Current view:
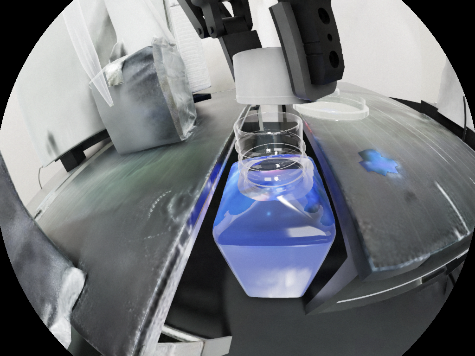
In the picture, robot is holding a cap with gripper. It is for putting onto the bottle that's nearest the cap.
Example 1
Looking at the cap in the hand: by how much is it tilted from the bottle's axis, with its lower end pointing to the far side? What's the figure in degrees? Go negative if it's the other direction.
-3
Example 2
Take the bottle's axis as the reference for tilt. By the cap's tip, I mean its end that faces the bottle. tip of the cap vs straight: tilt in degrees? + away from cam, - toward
-3°
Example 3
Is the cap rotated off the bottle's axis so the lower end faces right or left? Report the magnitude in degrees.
left, 3°
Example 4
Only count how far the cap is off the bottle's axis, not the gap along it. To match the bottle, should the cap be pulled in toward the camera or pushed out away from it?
Pulled in
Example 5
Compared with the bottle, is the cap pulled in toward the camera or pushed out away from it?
Pushed out
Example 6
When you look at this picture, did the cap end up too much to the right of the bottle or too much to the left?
right
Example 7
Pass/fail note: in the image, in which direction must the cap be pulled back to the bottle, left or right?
Left
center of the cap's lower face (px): [277, 98]
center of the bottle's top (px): [267, 120]
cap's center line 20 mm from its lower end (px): [274, 59]
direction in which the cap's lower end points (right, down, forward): [0.12, 0.82, 0.55]
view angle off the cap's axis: 82°
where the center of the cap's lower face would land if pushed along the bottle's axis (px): [279, 114]
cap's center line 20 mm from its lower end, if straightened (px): [272, 59]
